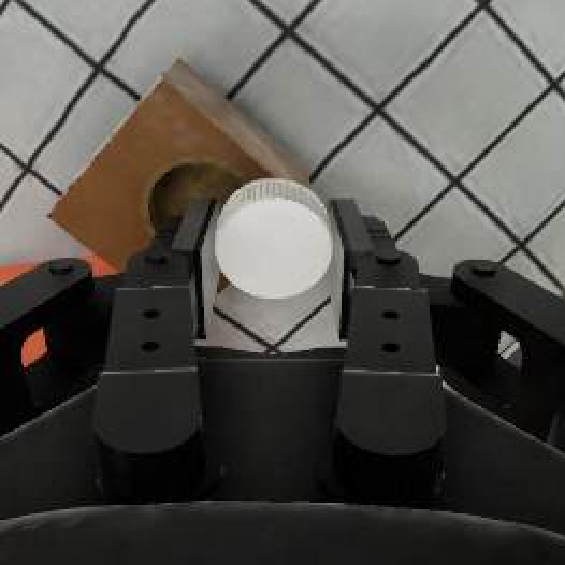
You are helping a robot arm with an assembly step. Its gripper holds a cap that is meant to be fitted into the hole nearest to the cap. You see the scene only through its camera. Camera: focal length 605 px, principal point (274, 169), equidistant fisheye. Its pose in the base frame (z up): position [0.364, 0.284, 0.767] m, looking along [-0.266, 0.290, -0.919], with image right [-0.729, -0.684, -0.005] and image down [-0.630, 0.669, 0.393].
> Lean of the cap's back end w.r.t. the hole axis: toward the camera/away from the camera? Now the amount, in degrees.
toward, 1.9°
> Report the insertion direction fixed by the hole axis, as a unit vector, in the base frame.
[0.00, 0.00, -1.00]
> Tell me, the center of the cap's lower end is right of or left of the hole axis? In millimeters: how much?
right, 20.5 mm
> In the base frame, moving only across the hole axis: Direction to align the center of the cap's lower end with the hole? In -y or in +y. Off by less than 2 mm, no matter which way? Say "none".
+y
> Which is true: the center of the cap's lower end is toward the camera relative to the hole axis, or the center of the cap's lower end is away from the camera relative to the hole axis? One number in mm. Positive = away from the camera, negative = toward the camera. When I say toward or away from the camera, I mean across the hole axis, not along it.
-5.7
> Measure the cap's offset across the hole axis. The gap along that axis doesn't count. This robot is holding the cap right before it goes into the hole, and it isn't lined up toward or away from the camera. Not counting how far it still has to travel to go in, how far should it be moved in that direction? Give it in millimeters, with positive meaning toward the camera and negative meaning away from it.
-5.7 mm
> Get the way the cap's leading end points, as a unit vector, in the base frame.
[-0.02, 0.03, -1.00]
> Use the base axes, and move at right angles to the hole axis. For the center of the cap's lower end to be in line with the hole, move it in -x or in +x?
+x
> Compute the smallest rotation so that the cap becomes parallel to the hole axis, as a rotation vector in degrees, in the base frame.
[-2, -1, 0]
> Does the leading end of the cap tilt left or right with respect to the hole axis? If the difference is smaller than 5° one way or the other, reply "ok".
ok
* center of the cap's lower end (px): (273, 228)
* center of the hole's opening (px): (200, 211)
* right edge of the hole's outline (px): (253, 219)
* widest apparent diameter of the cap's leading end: 111 px
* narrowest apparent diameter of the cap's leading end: 99 px
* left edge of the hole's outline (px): (148, 204)
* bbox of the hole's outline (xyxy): [148, 162, 253, 257]
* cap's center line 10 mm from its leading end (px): (273, 247)
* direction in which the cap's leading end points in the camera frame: [0.00, -0.36, 0.93]
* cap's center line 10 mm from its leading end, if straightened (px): (273, 248)
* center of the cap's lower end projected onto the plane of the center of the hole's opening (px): (274, 203)
